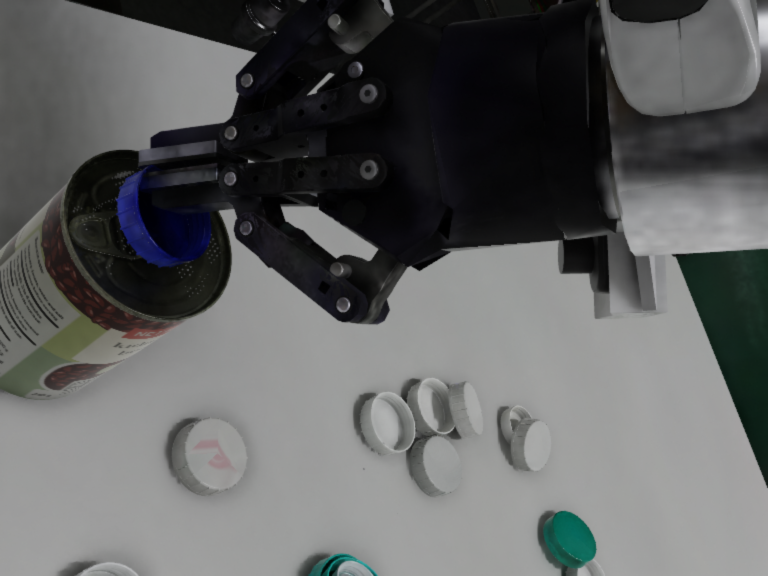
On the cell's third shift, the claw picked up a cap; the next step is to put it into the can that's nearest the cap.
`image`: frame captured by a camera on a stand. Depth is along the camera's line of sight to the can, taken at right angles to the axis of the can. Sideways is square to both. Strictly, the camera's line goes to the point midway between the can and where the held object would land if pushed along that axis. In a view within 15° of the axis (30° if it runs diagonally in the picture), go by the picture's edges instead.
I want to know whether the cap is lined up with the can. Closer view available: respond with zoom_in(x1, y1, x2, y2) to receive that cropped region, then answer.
zoom_in(0, 90, 350, 440)
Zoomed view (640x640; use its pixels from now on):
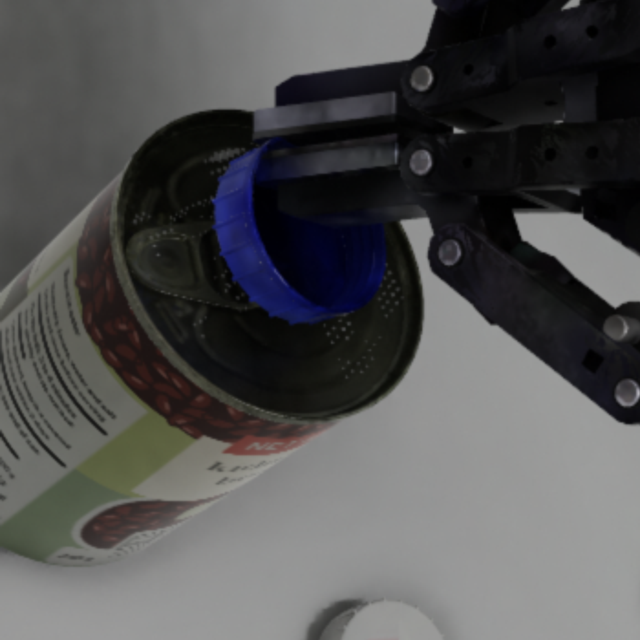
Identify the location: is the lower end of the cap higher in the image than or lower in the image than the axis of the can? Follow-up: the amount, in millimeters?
Higher, 3.7 mm
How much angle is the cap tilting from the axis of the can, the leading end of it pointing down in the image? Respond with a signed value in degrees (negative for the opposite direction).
-13
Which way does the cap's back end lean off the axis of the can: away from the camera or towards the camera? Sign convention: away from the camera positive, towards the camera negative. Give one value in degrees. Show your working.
Leading end at [281, 238]
10 mm back along its center line: [315, 225]
If it were straight, that would be at [306, 218]
The difference has a component of 3.3 px away from the camera
At about 3.51 px/mm, that's 3.3 / 3.51 = 0.9 mm
Its back end leans asin(0.9 / 10) = 5° that way, so its leading end points towards the camera
Answer: 5
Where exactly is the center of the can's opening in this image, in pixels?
[281, 261]
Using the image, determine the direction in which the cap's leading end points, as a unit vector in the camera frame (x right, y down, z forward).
[-0.84, 0.24, 0.48]
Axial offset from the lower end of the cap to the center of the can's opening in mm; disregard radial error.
6.4 mm
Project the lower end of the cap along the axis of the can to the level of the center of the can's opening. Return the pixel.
[266, 250]
